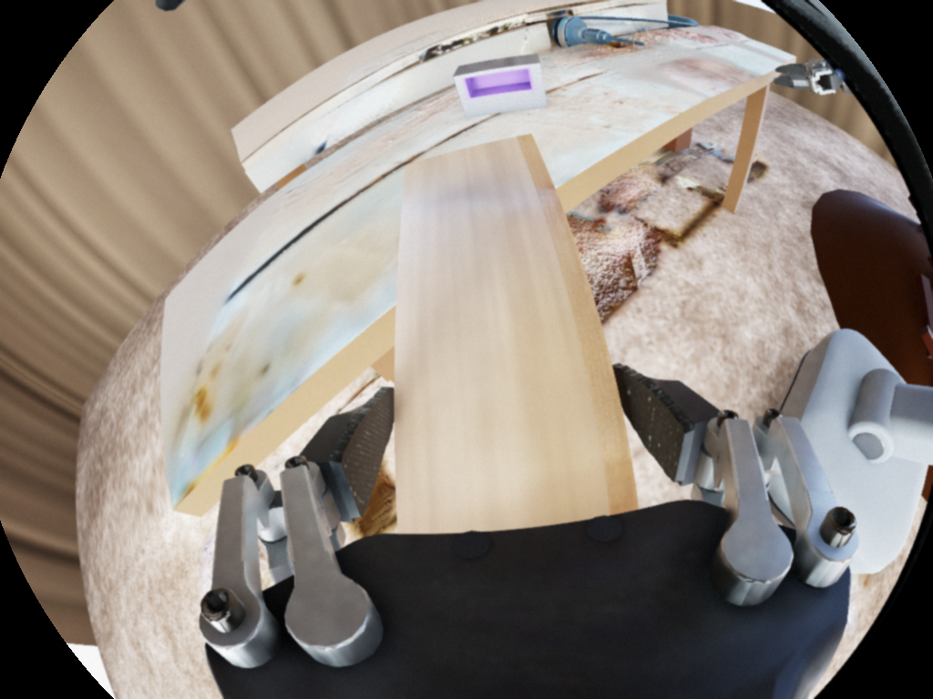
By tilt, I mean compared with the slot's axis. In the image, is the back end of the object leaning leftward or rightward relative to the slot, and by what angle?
Rightward, 11°
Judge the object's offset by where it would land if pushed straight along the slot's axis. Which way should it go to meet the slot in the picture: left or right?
Right
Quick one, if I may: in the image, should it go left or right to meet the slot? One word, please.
right
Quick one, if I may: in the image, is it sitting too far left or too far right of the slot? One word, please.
left
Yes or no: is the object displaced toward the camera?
Yes
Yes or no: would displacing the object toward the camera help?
No
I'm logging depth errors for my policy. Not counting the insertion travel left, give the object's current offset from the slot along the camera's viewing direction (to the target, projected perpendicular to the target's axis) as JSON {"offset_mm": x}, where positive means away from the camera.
{"offset_mm": -23.7}
